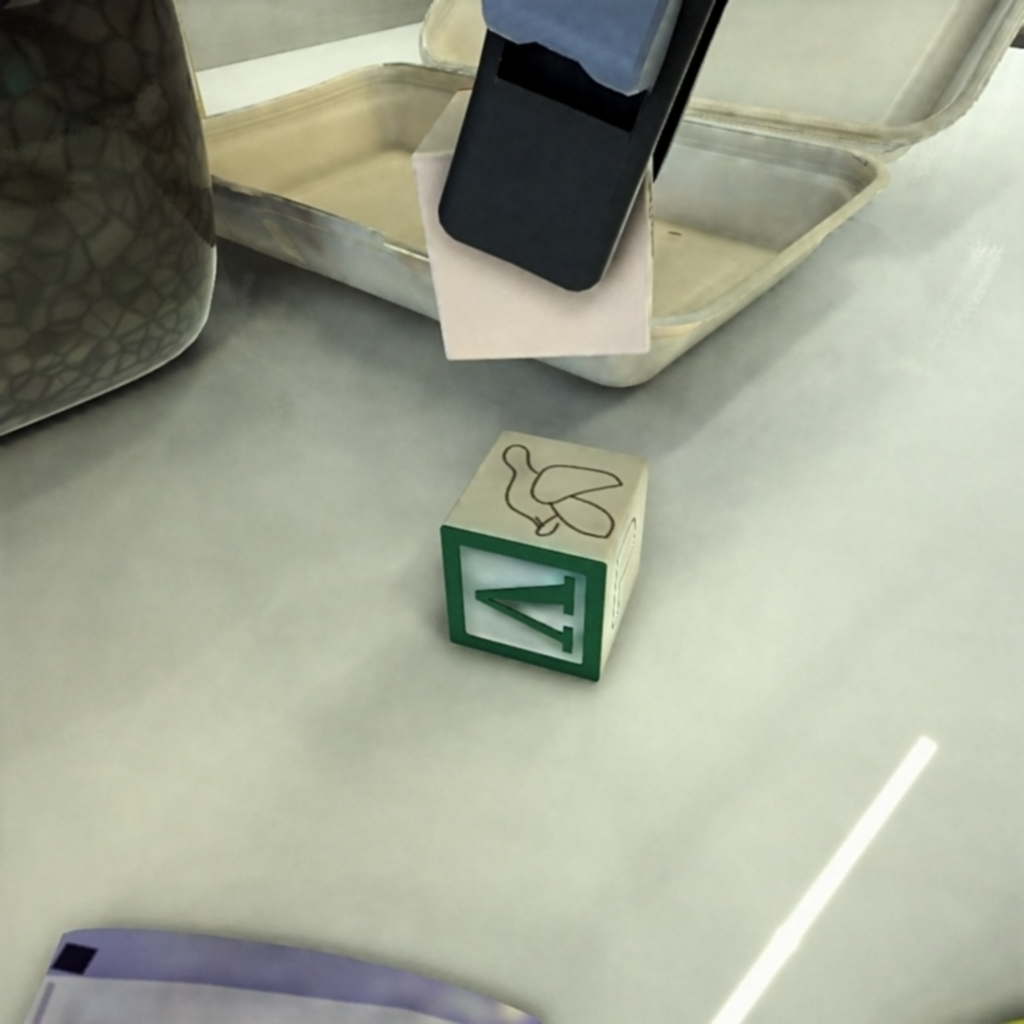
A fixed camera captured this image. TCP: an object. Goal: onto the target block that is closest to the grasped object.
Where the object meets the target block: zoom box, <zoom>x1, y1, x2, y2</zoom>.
<zoom>310, 90, 840, 620</zoom>
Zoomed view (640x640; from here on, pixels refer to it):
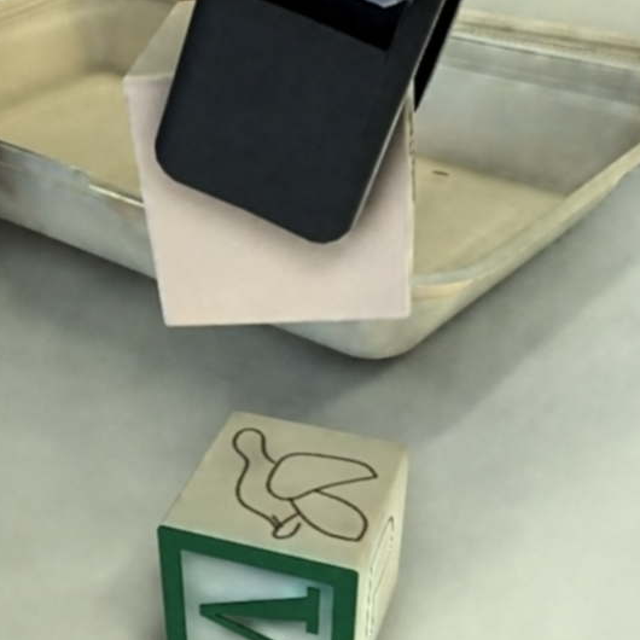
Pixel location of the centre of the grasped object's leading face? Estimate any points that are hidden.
(298, 265)
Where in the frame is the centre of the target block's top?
(289, 483)
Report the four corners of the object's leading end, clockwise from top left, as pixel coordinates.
(207, 220), (415, 209), (410, 320), (164, 329)
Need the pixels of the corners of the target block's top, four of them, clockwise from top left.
(232, 407), (413, 442), (358, 574), (153, 527)
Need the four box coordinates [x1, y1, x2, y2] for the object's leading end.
[164, 209, 415, 329]
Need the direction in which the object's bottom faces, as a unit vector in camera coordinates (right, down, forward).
[0.12, 0.78, 0.62]
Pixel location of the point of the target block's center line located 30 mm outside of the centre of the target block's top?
(291, 302)
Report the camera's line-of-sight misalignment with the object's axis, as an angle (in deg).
64°
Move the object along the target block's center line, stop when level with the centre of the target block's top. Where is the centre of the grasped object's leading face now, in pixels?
(294, 483)
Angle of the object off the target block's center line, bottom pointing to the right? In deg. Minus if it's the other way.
6
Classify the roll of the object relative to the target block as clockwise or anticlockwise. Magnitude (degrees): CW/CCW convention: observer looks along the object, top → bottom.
anticlockwise, 12°
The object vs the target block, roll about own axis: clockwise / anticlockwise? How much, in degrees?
anticlockwise, 12°
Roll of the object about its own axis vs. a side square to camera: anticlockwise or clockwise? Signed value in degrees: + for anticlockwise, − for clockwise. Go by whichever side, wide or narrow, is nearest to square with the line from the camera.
-8
